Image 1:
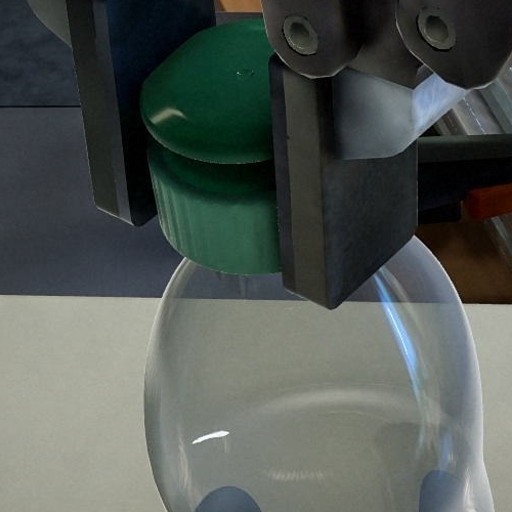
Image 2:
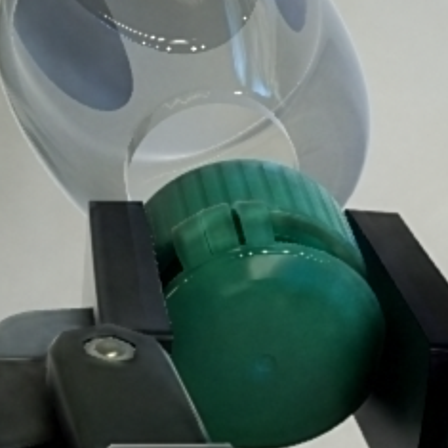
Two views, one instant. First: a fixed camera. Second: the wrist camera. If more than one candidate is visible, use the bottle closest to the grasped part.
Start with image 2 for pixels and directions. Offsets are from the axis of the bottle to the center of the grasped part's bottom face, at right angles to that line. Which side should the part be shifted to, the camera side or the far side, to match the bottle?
The camera side, 6.3 mm.
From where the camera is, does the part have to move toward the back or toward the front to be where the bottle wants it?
front
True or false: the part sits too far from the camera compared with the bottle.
True
